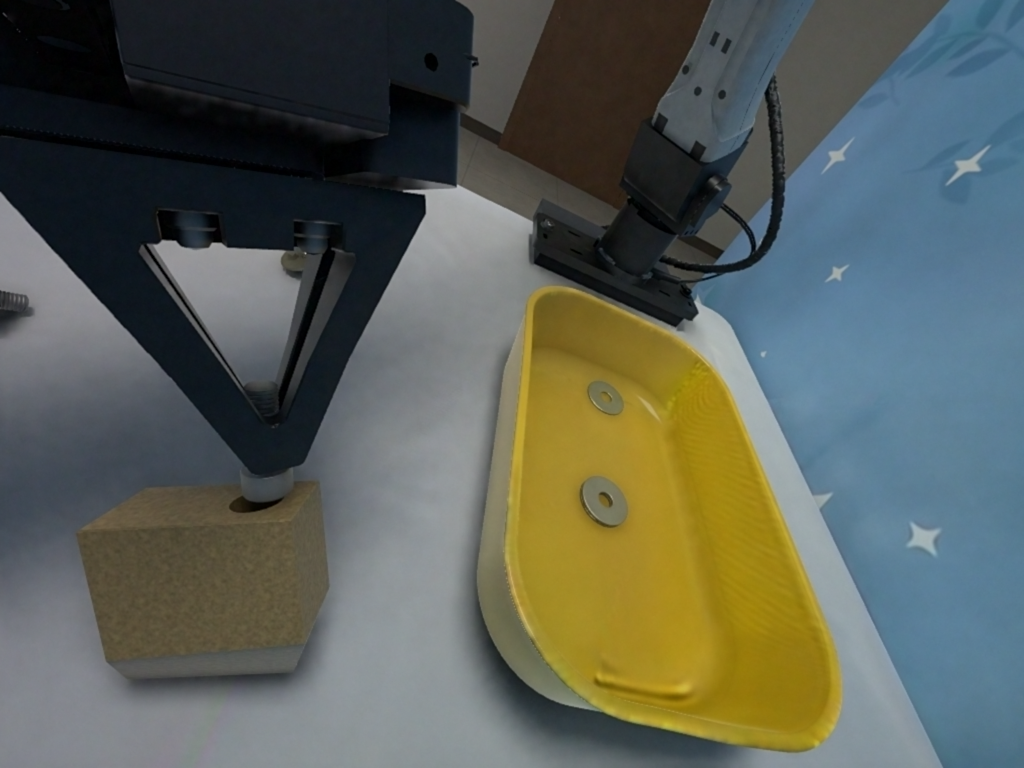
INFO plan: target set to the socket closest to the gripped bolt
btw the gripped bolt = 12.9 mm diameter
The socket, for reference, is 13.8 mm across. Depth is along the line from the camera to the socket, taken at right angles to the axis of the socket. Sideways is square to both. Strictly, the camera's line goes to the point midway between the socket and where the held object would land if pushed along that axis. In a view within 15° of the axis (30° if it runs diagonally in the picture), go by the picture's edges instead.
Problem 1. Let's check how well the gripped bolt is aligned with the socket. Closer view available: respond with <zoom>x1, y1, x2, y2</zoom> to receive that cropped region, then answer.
<zoom>130, 360, 340, 570</zoom>
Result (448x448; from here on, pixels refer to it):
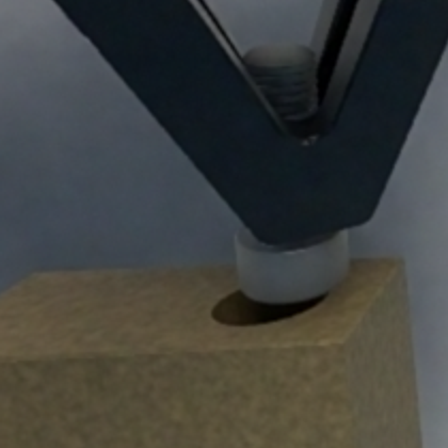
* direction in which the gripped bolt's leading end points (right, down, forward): [-0.11, 0.94, 0.31]
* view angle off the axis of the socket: 66°
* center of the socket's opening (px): [272, 300]
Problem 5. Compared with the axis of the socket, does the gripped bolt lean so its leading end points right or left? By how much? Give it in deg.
left, 2°
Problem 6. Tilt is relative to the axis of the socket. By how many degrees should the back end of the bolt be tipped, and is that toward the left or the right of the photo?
2°, toward the left.
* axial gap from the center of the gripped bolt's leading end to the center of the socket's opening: 2.3 mm
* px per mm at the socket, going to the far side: 3.1
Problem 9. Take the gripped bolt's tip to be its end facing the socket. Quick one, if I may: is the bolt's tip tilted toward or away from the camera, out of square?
Away
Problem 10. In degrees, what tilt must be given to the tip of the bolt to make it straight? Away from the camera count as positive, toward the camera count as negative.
-8°
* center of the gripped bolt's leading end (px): [295, 278]
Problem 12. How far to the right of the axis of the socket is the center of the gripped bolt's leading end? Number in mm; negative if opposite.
3.0
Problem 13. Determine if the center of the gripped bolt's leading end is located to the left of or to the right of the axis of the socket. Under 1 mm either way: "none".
right
